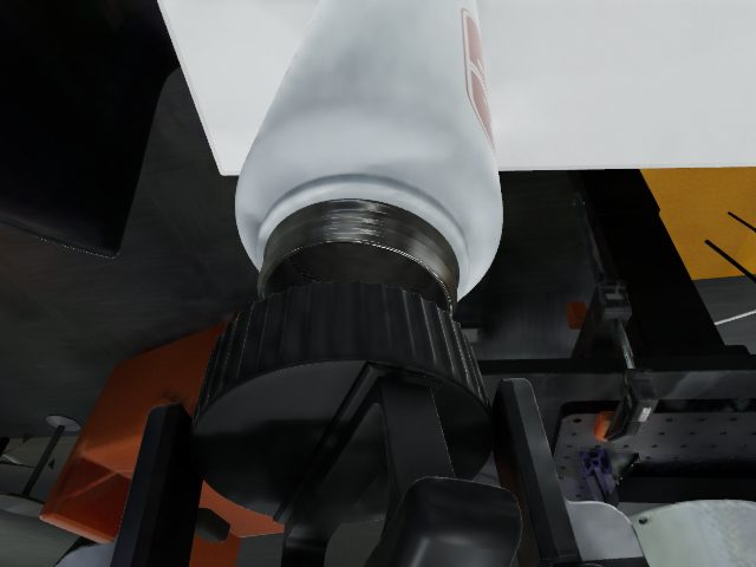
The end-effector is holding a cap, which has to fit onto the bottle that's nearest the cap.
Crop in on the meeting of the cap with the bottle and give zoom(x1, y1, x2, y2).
zoom(130, 117, 580, 567)
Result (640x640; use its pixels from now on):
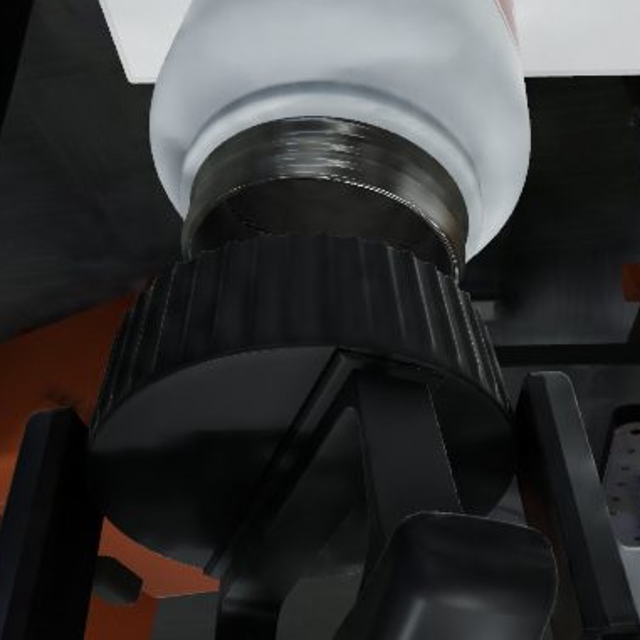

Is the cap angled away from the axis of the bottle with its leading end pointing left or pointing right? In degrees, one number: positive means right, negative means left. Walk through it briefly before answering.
Leading end at (304, 370)
30 mm back along its center line: (306, 525)
If it were straight, that would be at (280, 535)
The difference has a component of 24.7 px right
At about 6.46 px/mm, that's 24.7 / 6.46 = 3.8 mm
Its back end leans asin(3.8 / 30) = 7° that way, so its leading end points left
Answer: -7

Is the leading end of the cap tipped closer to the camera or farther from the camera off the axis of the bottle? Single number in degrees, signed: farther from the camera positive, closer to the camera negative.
+8
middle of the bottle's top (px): (321, 276)
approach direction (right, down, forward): [0.08, -0.73, 0.67]
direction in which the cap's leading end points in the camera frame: [-0.06, -0.65, 0.76]
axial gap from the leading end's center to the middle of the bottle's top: 22.9 mm
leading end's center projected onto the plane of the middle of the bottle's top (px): (318, 274)
